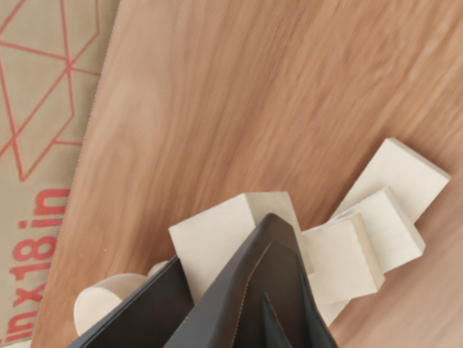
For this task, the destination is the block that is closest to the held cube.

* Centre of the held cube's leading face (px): (264, 245)
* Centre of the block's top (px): (328, 266)
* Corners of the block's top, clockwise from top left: (282, 241), (350, 217), (378, 293), (309, 309)
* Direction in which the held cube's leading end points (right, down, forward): [0.50, -0.17, 0.85]
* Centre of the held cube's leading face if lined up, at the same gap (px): (310, 283)
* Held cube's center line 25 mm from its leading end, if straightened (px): (228, 265)
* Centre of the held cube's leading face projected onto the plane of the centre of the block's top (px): (286, 233)

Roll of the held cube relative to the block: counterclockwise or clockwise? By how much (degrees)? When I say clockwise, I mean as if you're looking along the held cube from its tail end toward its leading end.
0°

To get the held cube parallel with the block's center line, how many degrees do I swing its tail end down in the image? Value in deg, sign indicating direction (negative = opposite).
6

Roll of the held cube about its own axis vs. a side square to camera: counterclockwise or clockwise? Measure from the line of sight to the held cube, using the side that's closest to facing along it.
Counterclockwise

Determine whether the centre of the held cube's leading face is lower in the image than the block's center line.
No

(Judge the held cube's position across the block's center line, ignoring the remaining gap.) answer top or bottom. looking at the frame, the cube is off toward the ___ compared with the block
top
